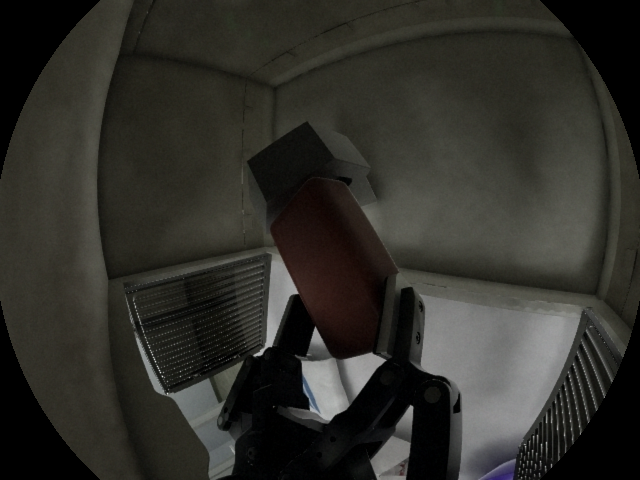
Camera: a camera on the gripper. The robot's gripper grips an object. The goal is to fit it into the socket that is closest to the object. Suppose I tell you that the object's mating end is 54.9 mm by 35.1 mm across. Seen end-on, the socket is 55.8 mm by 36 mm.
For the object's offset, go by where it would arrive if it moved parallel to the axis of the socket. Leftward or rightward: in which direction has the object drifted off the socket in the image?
Leftward
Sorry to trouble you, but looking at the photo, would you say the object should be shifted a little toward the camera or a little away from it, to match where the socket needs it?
away
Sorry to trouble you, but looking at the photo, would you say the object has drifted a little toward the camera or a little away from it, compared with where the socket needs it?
toward
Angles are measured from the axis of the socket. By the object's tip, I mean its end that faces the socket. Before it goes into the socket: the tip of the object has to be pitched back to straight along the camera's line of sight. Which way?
Toward the lens
